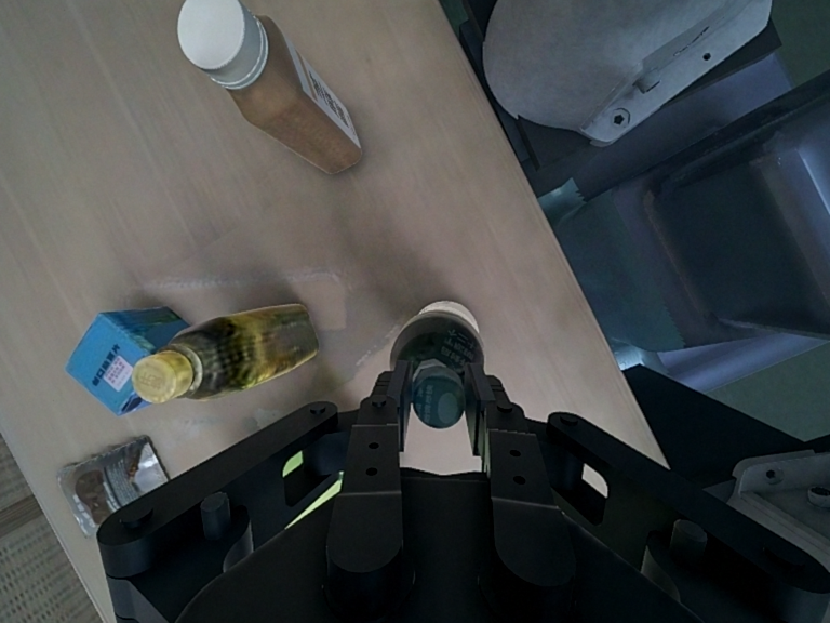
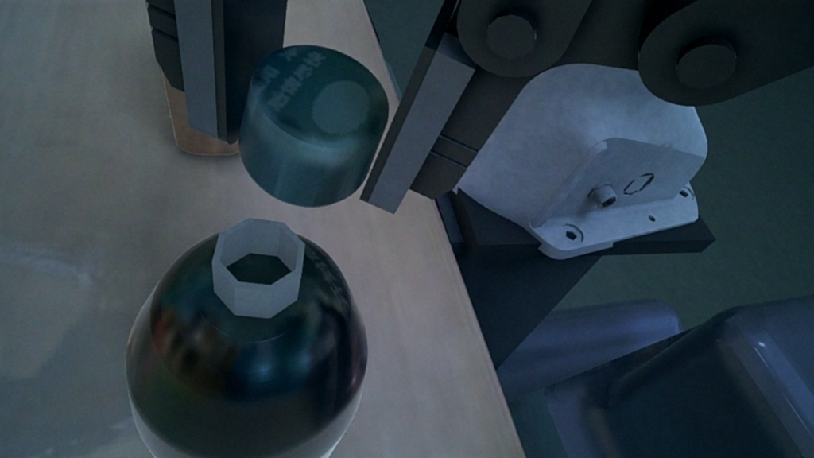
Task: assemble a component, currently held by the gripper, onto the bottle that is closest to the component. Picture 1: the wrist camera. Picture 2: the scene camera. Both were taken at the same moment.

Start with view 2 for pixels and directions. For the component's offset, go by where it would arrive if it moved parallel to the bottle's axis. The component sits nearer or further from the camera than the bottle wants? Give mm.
Further, 2.3 mm.
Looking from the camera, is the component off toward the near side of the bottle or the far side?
Far side
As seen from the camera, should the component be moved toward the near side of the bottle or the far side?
near
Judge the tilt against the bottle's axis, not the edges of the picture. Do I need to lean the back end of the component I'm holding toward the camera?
No.
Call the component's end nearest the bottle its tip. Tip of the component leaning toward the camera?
No
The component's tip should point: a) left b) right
b
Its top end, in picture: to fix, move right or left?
left
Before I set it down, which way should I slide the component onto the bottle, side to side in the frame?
Left
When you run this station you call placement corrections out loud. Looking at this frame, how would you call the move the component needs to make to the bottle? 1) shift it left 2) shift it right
1
